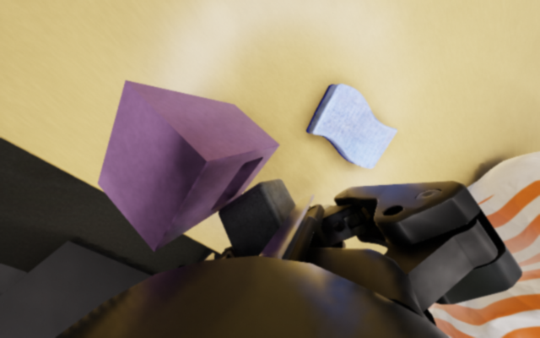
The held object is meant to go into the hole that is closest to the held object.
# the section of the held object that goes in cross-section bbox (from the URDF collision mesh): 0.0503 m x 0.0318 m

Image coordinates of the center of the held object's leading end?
x=248, y=193
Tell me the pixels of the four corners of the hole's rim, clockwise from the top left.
x=243, y=163, x=264, y=156, x=233, y=197, x=209, y=211
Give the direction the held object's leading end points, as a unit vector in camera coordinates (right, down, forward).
[-0.46, -0.86, 0.21]
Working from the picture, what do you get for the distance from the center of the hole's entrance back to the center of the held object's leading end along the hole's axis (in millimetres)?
12.1 mm
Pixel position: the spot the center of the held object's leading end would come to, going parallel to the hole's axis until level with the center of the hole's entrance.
x=238, y=182
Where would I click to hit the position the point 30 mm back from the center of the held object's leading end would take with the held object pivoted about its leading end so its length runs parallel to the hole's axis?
x=276, y=220
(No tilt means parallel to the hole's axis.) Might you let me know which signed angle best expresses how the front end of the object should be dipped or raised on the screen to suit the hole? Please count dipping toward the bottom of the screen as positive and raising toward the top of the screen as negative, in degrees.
+19°
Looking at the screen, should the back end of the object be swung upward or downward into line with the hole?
upward
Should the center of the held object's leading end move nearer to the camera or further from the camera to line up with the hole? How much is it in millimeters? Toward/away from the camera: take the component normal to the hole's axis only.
Unclear from this view: probably between 9.0 mm nearer and 6.0 mm further. A closer look or another angle would help.
